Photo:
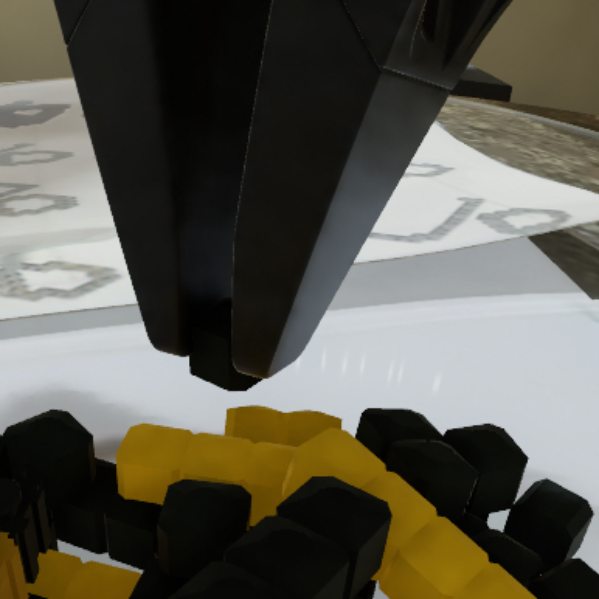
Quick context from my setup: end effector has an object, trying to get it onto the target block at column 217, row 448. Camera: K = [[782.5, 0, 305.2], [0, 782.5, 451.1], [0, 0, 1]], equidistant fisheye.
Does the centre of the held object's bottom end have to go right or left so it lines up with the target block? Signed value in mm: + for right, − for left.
-1.5
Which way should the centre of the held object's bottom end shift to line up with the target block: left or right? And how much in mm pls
1.5 mm left
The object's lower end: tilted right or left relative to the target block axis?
Right
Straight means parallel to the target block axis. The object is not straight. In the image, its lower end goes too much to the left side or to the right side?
right
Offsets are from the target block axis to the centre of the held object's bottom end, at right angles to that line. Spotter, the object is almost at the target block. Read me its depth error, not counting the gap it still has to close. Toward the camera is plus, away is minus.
-10.7 mm
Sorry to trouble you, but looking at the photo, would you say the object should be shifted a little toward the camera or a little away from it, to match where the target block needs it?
toward
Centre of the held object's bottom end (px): [234, 367]
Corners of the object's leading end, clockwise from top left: [181, 370], [229, 341], [285, 364], [238, 395]
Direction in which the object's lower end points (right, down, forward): [-0.04, 0.79, 0.61]
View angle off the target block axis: 52.4°
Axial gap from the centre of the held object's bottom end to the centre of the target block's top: 3.5 mm
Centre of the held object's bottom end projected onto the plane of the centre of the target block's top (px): [232, 392]
